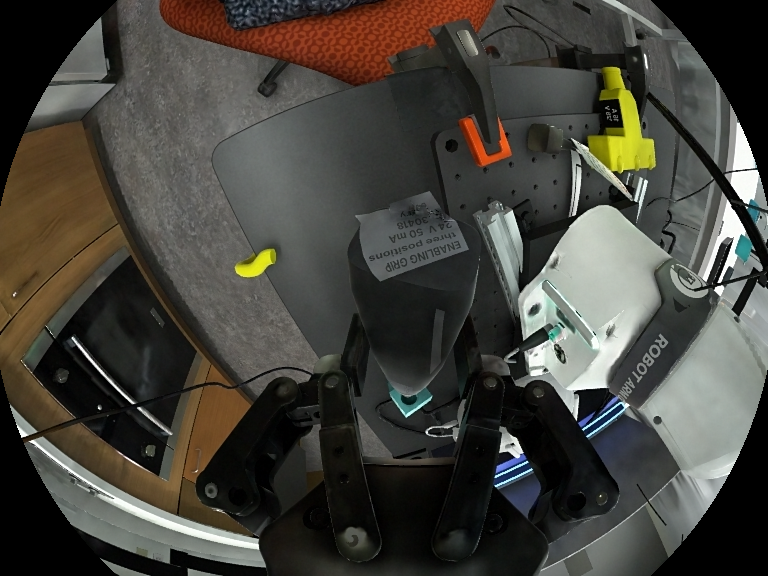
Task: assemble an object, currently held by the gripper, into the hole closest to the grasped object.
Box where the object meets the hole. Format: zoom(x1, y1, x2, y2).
zoom(350, 340, 450, 440)
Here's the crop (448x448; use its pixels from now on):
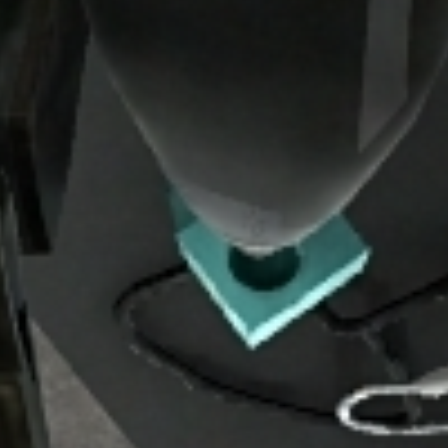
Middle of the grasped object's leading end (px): (258, 236)
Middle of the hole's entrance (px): (264, 254)
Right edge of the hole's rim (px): (302, 253)
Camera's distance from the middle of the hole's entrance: 28.8 cm
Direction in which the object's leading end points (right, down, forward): [0.06, 0.57, 0.82]
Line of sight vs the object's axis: 13 degrees
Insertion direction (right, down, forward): [0.08, 0.55, 0.83]
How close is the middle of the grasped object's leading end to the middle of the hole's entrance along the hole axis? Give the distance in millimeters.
Can't tell exactly from nearly end-on: about 0 to 22 mm. A side view would settle it.
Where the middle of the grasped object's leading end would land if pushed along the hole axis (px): (258, 244)
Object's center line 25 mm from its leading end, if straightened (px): (258, 213)
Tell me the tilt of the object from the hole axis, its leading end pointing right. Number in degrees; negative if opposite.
-1
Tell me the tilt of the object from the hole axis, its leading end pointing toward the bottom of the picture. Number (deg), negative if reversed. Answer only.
1
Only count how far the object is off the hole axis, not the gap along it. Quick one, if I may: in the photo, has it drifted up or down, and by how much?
Up, 2.7 mm
